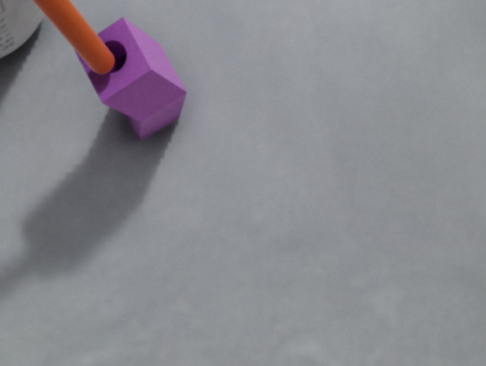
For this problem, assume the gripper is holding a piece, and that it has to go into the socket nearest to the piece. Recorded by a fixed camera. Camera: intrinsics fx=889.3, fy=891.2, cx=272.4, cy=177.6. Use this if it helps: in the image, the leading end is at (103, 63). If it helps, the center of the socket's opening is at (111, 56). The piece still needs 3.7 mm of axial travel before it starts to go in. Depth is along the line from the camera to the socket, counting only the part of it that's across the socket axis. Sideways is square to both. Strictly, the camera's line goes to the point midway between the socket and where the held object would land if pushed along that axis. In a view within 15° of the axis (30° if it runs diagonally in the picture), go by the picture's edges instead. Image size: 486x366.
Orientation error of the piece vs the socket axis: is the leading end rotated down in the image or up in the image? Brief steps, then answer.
Leading end at (103, 63)
20 mm back along its center line: (76, 30)
If it were straight, that would be at (73, 45)
The difference has a component of 14.4 px up in the image
At about 3.42 px/mm, that's 14.4 / 3.42 = 4.2 mm
Its back end leans asin(4.2 / 20) = 12° that way, so its leading end points down in the image
Answer: down
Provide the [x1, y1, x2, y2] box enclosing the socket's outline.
[95, 40, 126, 72]
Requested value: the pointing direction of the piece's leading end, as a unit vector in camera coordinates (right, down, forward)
[0.21, 0.35, 0.91]
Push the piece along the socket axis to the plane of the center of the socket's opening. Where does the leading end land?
(108, 66)
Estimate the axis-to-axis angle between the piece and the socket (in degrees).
13°
